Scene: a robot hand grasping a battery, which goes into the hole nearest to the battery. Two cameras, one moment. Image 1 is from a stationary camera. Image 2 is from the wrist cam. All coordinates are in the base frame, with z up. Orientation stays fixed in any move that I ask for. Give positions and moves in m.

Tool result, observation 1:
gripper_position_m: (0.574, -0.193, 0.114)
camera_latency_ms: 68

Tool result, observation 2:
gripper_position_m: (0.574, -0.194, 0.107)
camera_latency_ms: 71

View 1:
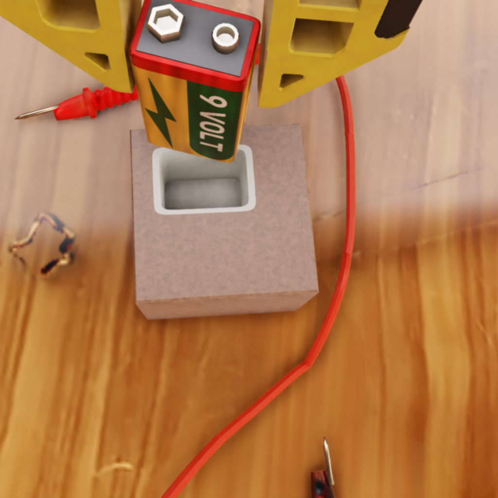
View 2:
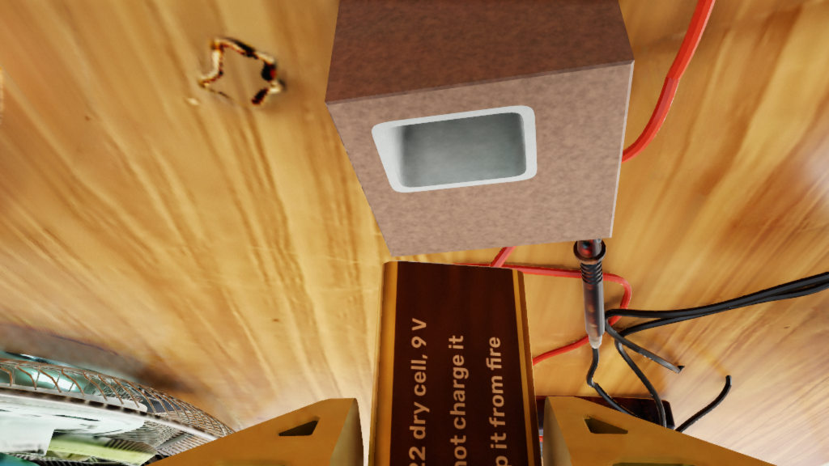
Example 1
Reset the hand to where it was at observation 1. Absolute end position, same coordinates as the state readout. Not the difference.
(0.574, -0.193, 0.114)
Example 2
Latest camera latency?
71 ms
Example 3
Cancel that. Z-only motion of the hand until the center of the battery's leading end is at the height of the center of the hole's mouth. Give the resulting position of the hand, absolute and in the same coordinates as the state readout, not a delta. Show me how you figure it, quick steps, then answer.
Now at (0.574, -0.194, 0.107)
Move by (0.000, 0.000, -0.033)
x: 0.574 + 0.000 = 0.574
y: -0.194 + 0.000 = -0.194
z: 0.107 - 0.033 = 0.074
Final answer: (0.574, -0.194, 0.074)
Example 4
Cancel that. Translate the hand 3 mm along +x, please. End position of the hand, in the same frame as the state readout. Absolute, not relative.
(0.577, -0.194, 0.107)
